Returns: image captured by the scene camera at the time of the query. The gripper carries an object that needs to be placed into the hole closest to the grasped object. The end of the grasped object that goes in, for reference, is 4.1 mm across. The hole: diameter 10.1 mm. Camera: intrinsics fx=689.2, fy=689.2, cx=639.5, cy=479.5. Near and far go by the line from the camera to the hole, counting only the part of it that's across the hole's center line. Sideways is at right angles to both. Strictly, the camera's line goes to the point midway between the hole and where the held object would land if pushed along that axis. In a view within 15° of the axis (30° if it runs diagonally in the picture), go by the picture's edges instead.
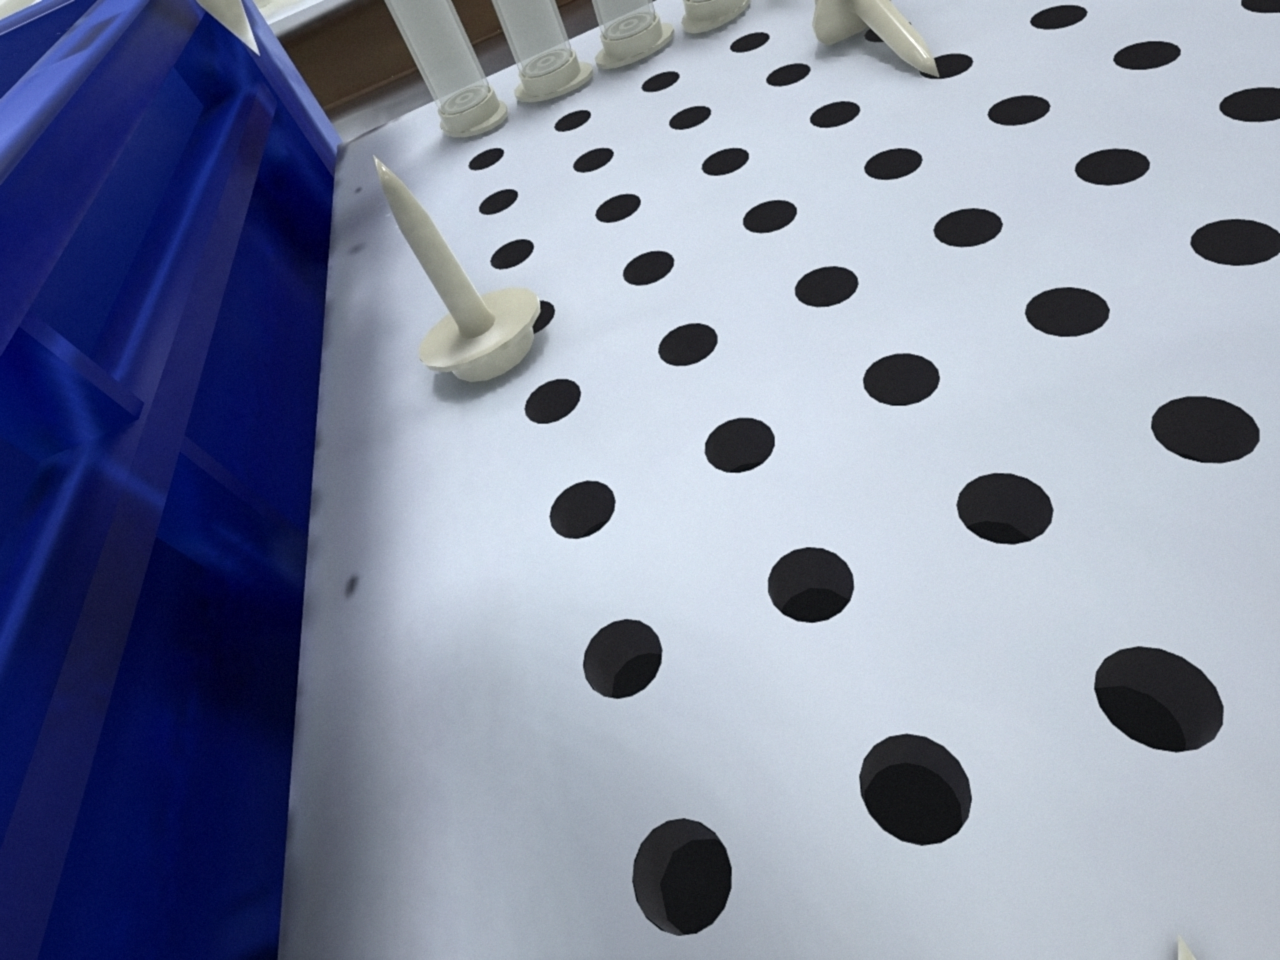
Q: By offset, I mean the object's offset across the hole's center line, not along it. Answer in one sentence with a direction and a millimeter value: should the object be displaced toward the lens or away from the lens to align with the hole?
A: It should be displaced 9.9 mm toward the lens.

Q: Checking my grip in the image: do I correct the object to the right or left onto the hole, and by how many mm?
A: Right, 2.5 mm

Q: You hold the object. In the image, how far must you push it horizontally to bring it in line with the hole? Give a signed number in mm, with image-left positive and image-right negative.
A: -2.5 mm

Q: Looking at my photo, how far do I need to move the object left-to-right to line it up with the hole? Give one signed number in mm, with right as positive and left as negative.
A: +2.5 mm

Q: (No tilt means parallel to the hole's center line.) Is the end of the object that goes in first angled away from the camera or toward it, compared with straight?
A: away

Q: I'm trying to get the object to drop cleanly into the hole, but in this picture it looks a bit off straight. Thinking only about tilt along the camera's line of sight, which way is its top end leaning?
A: Toward the camera

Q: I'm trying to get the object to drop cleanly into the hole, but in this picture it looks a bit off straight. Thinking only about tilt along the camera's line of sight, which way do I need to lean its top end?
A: Away from the camera
